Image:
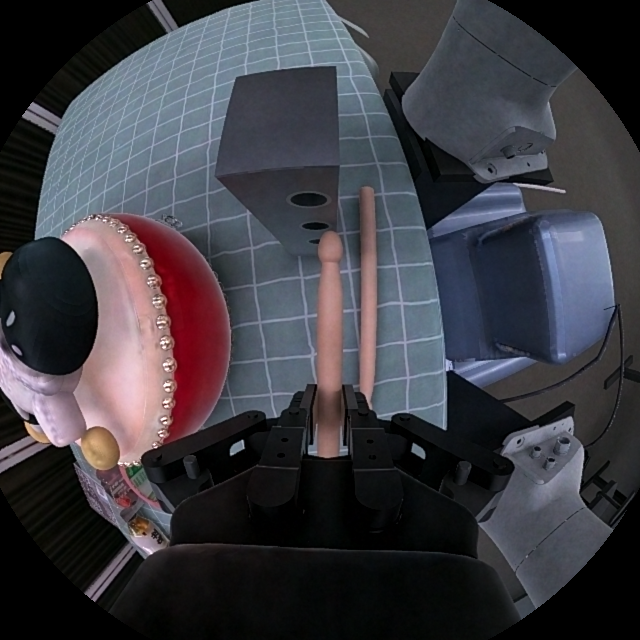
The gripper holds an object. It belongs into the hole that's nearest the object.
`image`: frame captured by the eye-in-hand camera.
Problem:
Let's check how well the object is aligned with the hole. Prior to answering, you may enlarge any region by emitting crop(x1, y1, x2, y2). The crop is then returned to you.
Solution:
crop(270, 200, 380, 310)
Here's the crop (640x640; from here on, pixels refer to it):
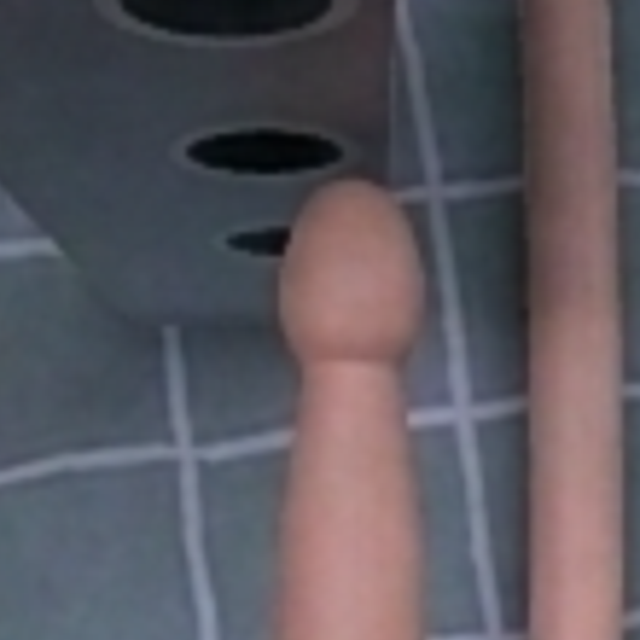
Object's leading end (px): (351, 181)
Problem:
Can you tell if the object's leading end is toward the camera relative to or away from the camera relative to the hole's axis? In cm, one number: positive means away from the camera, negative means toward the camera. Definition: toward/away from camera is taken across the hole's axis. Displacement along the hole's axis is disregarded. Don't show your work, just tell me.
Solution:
-0.2
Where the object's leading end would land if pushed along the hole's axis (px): (351, 147)
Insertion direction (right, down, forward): [0.01, -1.00, -0.09]
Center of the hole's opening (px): (264, 153)
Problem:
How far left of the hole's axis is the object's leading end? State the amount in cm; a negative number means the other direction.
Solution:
-0.9
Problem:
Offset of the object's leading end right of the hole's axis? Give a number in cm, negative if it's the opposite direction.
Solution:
0.9
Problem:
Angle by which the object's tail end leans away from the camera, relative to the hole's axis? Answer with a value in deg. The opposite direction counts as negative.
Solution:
2
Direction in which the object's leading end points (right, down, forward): [0.00, -0.99, -0.12]
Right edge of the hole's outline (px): (343, 153)
